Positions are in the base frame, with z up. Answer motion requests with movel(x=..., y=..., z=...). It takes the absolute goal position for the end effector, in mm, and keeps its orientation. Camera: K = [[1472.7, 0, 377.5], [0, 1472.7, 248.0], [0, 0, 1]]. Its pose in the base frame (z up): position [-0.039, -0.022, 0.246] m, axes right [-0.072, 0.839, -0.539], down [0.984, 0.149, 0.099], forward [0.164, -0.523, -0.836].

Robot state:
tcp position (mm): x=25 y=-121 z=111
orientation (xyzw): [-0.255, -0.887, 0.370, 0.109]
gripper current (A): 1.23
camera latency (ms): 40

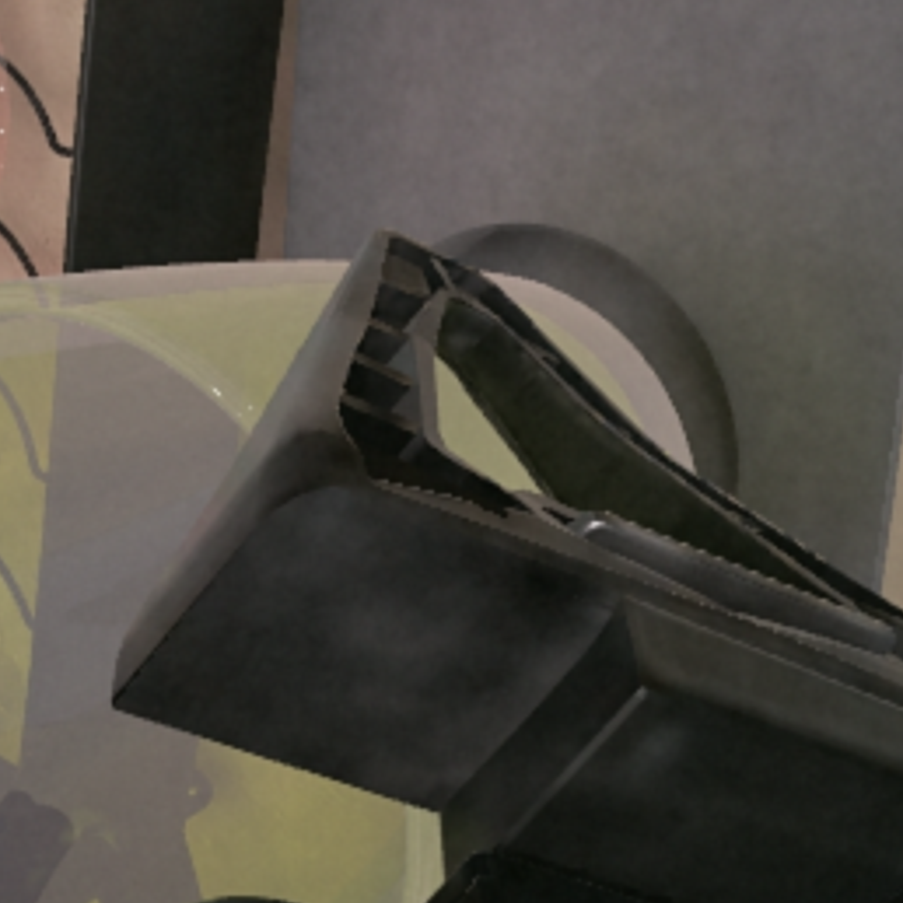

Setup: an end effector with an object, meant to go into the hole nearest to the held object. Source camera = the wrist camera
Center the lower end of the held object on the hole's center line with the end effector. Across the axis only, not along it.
movel(x=25, y=-126, z=111)
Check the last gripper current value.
1.23 A
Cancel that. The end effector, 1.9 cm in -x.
movel(x=6, y=-121, z=111)
